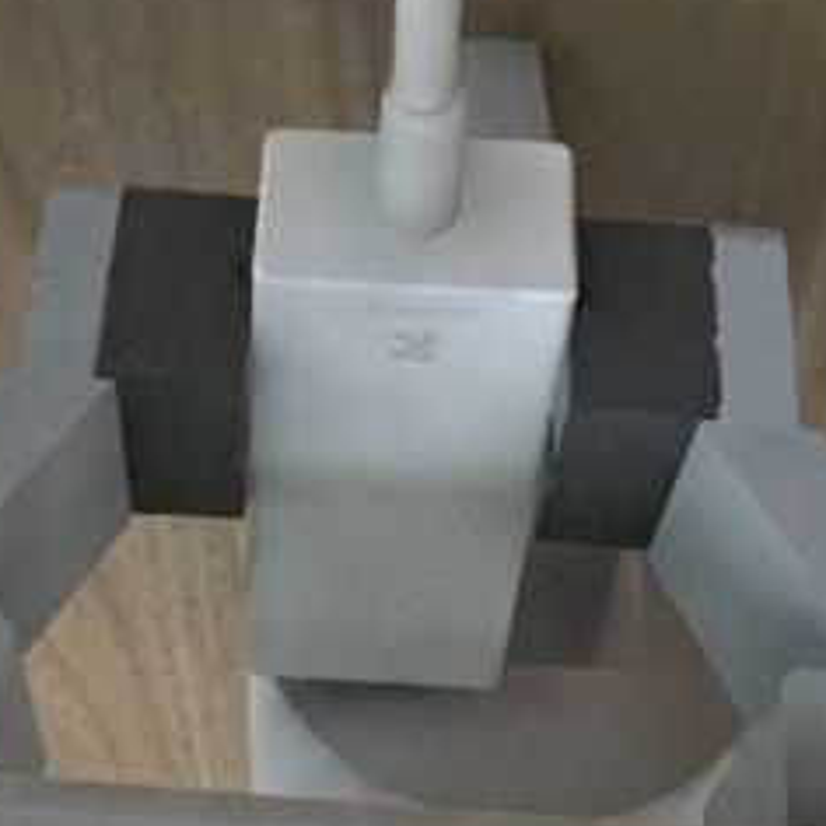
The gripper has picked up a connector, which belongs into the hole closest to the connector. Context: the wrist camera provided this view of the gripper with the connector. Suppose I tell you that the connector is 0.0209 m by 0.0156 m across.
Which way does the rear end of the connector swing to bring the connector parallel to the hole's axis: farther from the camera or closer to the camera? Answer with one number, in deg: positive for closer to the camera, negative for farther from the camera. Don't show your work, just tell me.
2

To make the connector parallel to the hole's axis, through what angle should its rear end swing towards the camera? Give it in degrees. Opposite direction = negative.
2

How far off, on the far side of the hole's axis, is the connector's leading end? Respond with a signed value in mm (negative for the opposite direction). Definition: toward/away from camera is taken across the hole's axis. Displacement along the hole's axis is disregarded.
-6.4

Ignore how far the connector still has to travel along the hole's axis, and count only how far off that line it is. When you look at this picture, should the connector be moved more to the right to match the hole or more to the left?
right

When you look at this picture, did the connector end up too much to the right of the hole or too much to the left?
left

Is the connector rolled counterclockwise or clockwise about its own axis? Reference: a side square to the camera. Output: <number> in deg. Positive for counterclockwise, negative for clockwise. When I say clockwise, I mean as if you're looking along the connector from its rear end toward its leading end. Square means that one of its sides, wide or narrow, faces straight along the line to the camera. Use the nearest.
2

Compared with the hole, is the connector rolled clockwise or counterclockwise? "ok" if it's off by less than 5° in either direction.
ok

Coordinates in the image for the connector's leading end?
(375, 605)

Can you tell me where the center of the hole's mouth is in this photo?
(514, 578)

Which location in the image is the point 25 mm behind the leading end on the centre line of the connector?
(390, 429)

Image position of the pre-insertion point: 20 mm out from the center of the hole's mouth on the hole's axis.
(540, 449)

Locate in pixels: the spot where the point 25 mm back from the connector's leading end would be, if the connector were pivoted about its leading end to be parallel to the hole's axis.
(389, 437)

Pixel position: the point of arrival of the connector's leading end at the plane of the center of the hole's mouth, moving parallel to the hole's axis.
(374, 621)
